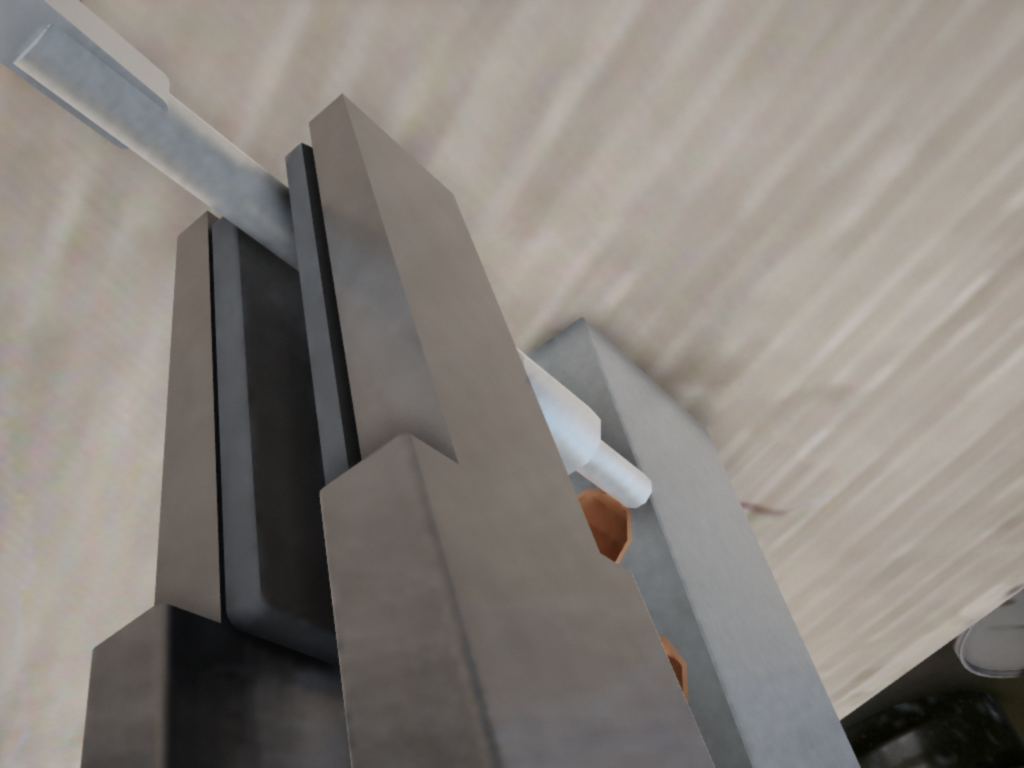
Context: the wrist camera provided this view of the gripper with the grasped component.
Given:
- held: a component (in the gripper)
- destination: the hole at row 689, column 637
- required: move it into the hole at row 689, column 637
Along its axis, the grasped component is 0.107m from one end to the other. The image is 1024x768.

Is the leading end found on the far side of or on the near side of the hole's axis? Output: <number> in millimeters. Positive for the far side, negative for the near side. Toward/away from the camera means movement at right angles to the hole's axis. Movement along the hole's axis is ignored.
10.5

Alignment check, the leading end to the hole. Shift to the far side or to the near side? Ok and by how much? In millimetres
10.5 mm to the near side

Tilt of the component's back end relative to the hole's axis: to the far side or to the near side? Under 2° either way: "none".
none
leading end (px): (635, 491)
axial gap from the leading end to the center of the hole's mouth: 6.8 mm

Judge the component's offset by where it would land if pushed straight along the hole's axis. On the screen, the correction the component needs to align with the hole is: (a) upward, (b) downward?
(b) downward
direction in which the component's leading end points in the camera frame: [0.59, 0.46, 0.66]
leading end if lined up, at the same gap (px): (607, 674)
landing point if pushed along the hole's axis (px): (662, 511)

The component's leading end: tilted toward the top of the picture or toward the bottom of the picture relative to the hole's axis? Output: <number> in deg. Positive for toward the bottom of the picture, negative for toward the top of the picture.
0.5
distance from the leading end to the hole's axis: 23.1 mm
